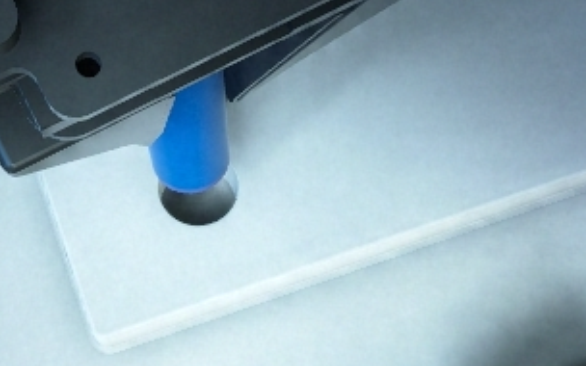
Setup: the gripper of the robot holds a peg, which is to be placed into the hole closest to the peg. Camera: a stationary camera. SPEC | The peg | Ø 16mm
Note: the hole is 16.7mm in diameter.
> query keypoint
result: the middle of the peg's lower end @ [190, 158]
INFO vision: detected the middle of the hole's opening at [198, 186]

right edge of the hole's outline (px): [238, 185]
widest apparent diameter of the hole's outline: 80 px
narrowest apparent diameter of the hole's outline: 76 px
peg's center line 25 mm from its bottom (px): [181, 100]
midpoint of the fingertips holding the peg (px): [174, 93]
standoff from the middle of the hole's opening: 8.0 mm
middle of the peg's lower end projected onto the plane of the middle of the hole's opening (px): [191, 170]
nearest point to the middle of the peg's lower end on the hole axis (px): [197, 175]
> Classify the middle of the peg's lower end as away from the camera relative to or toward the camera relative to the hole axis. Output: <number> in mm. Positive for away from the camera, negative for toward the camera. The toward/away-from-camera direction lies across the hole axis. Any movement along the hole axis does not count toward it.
+3.7
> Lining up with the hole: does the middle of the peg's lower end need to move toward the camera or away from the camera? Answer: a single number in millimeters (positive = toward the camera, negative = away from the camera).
+3.7
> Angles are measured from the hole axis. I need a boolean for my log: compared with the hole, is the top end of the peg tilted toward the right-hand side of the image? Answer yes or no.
no
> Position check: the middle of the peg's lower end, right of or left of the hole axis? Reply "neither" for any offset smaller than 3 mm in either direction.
neither
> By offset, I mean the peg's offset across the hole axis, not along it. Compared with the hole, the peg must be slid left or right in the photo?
Right
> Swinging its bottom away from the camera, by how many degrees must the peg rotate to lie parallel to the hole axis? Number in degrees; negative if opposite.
+7
